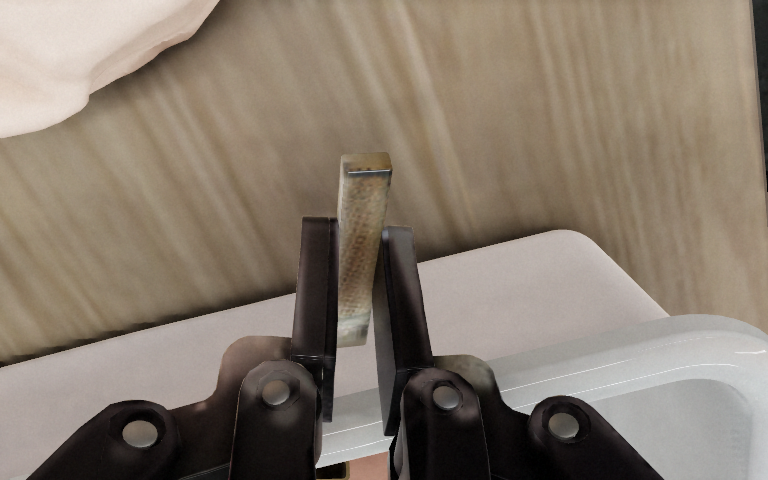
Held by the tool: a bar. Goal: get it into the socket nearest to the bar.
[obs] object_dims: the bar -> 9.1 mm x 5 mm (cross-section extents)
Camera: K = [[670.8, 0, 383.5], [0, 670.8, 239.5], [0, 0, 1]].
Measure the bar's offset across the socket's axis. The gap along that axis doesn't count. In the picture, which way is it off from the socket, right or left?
right

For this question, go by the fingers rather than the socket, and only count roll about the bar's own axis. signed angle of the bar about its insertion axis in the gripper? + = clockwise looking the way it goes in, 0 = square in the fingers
-9°

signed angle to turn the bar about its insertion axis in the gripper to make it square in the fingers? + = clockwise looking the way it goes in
+9°

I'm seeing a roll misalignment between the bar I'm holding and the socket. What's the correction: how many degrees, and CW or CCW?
7° CW

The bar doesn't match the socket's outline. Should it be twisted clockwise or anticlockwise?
clockwise

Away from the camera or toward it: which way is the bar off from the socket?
away

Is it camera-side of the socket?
No.

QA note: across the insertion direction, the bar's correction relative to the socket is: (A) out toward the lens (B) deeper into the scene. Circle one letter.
A
